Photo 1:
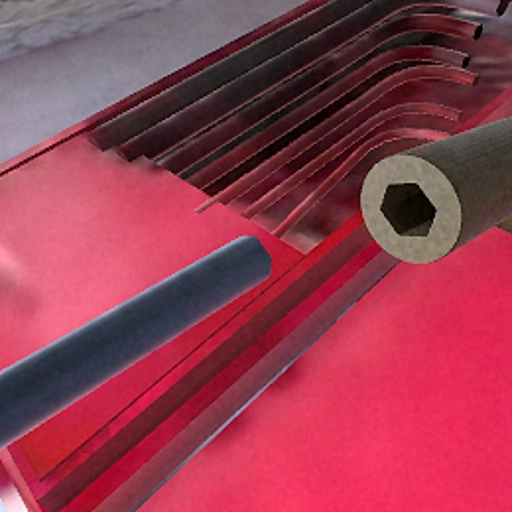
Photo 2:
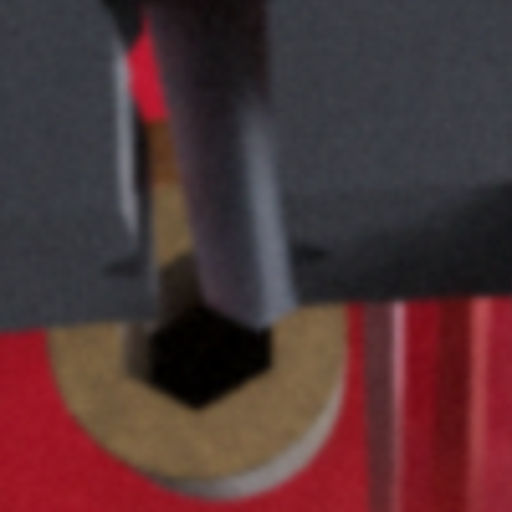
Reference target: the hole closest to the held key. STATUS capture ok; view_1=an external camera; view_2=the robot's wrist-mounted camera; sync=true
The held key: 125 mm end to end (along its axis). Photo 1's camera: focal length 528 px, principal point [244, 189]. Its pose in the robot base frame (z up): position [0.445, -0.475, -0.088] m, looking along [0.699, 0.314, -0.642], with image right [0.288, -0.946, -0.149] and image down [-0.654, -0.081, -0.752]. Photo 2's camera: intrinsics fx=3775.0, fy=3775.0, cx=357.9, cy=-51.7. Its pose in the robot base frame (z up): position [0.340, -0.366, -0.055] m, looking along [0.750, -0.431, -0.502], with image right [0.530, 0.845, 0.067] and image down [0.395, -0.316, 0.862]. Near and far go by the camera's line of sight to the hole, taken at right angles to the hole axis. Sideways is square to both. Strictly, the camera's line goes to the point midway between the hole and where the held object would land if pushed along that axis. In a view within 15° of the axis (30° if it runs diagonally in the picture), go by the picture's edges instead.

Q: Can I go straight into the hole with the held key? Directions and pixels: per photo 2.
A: No. Swing the held key's tail end 10° down in the image, pivoting on its leading end. Shift the held key 4 mm left. Then guide it straight in.
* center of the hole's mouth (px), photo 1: [407, 209]
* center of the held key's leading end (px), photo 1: [256, 255]
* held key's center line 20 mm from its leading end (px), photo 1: [115, 342]
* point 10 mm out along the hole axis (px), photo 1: [368, 227]
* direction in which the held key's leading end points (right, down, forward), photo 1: [0.74, -0.37, 0.56]
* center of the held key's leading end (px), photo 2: [257, 271]
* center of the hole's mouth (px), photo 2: [196, 329]
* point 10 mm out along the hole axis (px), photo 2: [189, 316]
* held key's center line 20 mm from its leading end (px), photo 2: [237, 160]
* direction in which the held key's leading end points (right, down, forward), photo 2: [0.02, 0.33, 0.94]
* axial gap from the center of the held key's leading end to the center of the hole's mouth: 28 mm
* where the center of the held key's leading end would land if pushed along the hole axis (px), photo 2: [266, 312]
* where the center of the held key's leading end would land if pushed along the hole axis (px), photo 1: [383, 202]
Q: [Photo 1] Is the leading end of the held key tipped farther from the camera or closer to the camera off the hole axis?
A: closer
